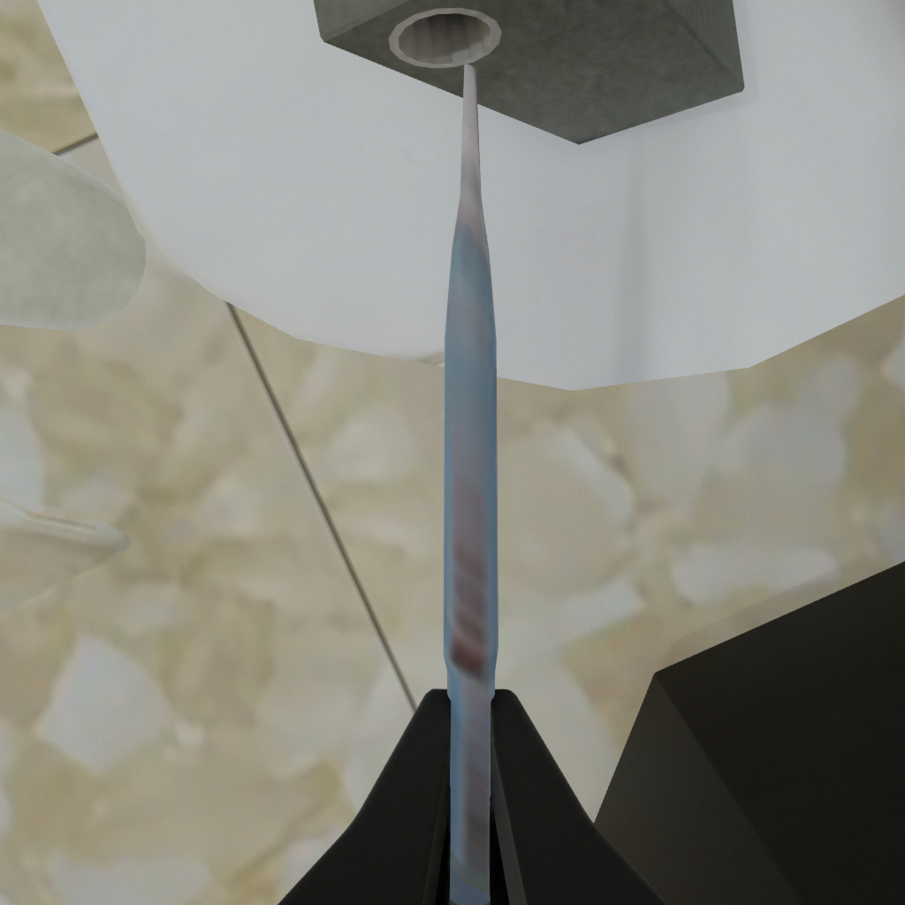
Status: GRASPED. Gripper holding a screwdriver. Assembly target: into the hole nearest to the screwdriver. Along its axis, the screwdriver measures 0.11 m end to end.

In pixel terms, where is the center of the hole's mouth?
(446, 40)
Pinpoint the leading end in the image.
(470, 68)
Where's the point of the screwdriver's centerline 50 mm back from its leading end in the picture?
(469, 482)
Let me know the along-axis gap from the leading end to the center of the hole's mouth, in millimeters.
4.2 mm
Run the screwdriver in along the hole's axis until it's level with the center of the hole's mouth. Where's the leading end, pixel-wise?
(463, 31)
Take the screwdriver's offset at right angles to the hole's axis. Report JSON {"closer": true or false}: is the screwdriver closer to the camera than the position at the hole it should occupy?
{"closer": true}
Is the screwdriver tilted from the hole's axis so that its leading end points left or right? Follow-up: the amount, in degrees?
right, 10°
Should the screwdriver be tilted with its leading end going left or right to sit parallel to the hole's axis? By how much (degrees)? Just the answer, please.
left, 10°
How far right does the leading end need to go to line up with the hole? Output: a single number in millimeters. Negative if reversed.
-2.3
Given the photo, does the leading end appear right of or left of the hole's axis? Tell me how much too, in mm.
right, 2.3 mm
